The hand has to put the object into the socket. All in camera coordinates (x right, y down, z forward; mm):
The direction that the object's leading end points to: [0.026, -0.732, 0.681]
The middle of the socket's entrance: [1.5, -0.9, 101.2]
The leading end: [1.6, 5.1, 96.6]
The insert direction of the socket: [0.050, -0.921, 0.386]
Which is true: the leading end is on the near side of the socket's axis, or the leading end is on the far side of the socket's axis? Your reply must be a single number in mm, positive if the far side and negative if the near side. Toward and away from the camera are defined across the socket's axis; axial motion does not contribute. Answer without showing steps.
-1.9

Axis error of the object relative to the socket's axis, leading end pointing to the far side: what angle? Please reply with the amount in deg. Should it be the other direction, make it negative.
20

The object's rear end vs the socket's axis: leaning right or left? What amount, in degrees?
Right, 1 degree

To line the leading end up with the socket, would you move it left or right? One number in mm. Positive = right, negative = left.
-0.5
